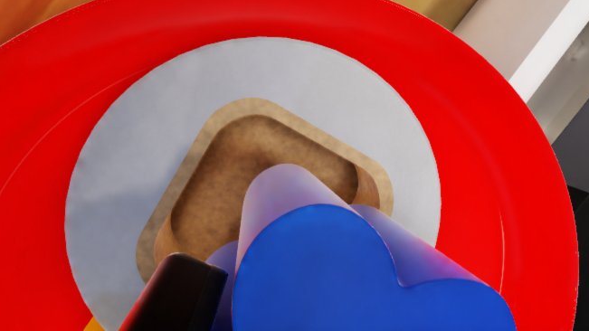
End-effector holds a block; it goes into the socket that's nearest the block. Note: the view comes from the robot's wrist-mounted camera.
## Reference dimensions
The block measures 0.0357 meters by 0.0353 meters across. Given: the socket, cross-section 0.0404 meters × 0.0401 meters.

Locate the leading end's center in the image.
(300, 263)
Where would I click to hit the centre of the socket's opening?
(273, 226)
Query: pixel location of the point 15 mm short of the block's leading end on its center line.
(312, 295)
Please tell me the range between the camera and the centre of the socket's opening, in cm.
8.2 cm
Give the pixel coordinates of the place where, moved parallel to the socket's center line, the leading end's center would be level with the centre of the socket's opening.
(298, 256)
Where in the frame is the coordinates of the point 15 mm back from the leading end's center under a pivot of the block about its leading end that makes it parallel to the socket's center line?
(313, 305)
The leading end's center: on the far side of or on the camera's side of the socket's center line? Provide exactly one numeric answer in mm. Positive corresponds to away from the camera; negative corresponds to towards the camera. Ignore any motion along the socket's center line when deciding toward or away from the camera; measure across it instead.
8.2
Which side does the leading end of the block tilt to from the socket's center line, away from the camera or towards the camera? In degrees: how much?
Away, 7°
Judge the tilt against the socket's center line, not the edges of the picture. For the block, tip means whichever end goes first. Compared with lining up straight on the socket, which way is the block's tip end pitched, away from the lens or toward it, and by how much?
Away from the lens, 7°
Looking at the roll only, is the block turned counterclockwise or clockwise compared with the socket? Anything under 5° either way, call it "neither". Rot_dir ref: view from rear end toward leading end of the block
neither
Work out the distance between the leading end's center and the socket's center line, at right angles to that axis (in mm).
9.0 mm
